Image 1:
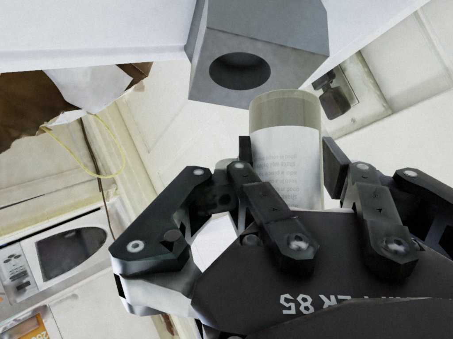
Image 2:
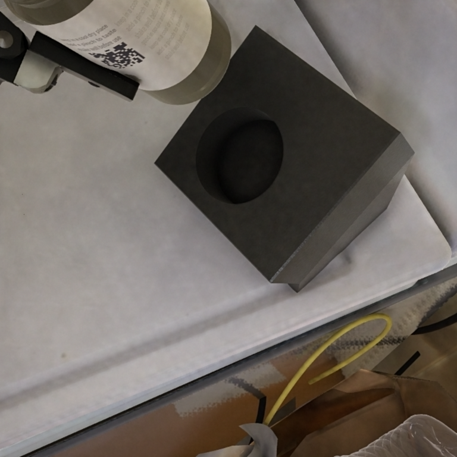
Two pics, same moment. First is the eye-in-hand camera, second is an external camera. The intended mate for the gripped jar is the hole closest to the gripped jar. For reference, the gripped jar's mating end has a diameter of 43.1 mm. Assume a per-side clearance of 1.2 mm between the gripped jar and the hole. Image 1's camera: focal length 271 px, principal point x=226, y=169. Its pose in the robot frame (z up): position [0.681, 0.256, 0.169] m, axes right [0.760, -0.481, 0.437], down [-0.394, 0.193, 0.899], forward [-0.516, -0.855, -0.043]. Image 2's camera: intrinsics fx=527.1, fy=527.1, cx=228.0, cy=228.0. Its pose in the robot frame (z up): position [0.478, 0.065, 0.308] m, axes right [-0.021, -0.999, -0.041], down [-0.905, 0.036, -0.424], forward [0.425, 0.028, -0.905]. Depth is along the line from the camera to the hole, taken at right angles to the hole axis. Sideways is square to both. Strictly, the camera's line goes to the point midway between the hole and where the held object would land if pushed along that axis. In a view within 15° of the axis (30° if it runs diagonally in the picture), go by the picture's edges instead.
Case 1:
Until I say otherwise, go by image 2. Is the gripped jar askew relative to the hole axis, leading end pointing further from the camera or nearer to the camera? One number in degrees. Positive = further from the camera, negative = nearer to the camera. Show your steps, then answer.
Leading end at x=185, y=56
30 mm back along its center line: x=148, y=25
If it were straight, that would be at x=141, y=24
The difference has a component of 5.8 px nearer to the camera
At about 2.04 px/mm, that's 5.8 / 2.04 = 2.8 mm
Its tail end leans asin(2.8 / 30) = 5° that way, so its leading end points further from the camera
Final answer: 5
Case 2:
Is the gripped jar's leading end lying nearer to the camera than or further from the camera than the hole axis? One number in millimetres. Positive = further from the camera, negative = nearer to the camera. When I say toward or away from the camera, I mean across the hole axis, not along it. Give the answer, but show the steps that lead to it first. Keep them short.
Image 2: leading end at x=185, y=56, hole at x=237, y=155
Image 1: leading end at x=283, y=103, hole at x=239, y=73
Let g be the gap along the axis, d the offset away from image 2's camera, and s the offset downward in image 2
s ≈ -25.2 mm
In image 2 it looks 37.4 mm out along the axis: 0.5 g + 0.86 d + 0.09 s = 37.4
In image 1 it looks 17.0 mm out along the axis: 0.82 g - 0.57 d - 0.08 s = 17.0
Solving: g = 35.8 mm, d = 25.3 mm
Final answer: 25.3
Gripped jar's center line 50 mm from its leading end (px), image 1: x=284, y=182
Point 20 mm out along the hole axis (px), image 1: x=238, y=97
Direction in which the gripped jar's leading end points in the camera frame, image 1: [0.02, -0.98, 0.17]
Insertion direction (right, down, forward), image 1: [0.05, -0.96, 0.27]
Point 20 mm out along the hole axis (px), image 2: x=216, y=145
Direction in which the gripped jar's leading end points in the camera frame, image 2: [0.38, 0.07, 0.92]
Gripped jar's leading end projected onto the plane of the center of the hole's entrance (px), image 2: x=226, y=84
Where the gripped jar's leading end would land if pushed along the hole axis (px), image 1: x=283, y=54
